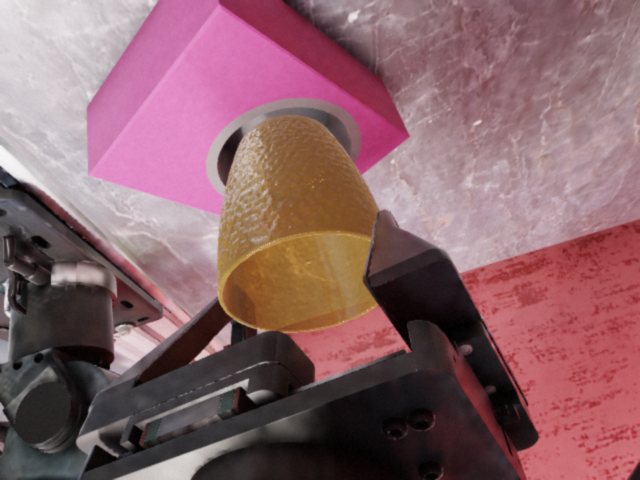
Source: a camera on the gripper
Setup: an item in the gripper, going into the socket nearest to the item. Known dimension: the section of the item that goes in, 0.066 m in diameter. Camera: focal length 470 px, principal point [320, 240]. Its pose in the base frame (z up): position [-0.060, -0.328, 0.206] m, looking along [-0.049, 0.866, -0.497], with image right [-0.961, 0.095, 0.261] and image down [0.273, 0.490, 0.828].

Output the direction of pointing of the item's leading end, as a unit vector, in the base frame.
[-0.09, 0.13, -0.99]
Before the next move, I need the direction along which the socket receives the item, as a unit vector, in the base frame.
[0.00, 0.00, -1.00]
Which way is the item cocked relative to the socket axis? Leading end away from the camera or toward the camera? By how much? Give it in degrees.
Away, 7 deg
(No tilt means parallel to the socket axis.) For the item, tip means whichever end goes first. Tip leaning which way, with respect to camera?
Away from the camera.
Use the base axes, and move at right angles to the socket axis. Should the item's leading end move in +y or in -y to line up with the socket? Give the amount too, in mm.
+y, 8.0 mm
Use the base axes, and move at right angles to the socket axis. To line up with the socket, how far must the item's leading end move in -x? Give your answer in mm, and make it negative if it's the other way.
-0.8
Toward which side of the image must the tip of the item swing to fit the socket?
Left
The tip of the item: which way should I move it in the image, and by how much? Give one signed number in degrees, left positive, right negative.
5°
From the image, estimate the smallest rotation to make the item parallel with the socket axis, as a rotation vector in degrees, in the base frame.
[-7, -5, 0]
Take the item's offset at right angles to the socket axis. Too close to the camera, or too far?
Too close.
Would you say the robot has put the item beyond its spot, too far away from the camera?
No
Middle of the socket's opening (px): [286, 160]
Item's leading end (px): [286, 155]
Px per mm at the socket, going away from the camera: 1.3
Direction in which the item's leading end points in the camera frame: [-0.16, -0.78, 0.60]
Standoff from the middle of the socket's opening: 3.6 mm
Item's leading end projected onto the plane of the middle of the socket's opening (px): [285, 149]
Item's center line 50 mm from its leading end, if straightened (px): [312, 237]
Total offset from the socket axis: 8.1 mm
